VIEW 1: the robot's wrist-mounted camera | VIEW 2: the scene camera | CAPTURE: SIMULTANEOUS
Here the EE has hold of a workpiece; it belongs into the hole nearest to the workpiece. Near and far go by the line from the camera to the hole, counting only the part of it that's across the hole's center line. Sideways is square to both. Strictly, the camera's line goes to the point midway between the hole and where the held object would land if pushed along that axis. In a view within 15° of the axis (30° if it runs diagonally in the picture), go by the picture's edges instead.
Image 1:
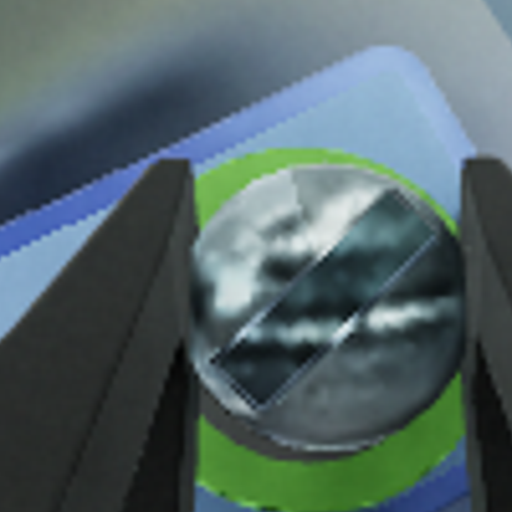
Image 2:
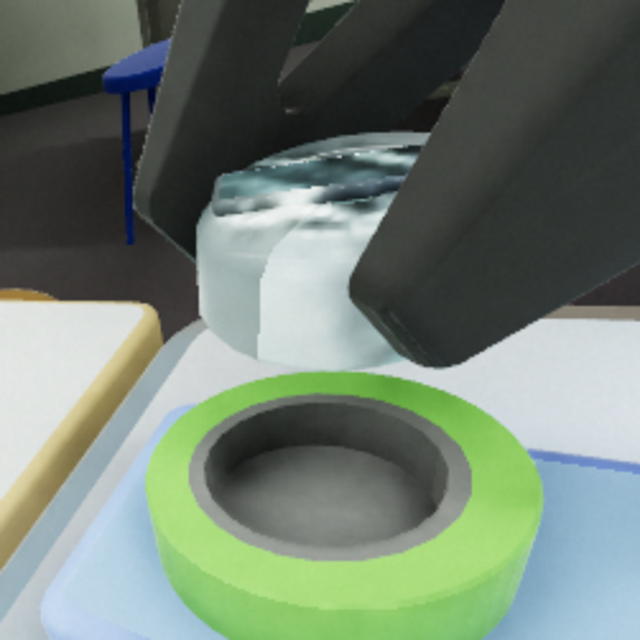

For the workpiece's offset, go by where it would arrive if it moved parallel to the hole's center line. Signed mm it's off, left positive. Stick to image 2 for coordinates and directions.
-1 mm

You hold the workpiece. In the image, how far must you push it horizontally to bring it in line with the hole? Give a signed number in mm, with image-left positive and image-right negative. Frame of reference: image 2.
+1 mm

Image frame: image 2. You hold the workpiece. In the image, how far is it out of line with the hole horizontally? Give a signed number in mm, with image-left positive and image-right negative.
-1 mm

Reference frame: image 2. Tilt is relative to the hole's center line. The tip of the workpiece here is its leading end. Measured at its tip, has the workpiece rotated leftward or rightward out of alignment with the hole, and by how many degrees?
Leftward, 4°

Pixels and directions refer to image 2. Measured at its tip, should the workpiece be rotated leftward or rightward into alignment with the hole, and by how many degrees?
Rightward, 4°

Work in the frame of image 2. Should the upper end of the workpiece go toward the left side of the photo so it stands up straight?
Yes

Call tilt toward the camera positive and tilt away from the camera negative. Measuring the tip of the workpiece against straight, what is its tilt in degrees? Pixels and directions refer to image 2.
-3°

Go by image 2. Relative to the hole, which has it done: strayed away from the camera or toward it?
away
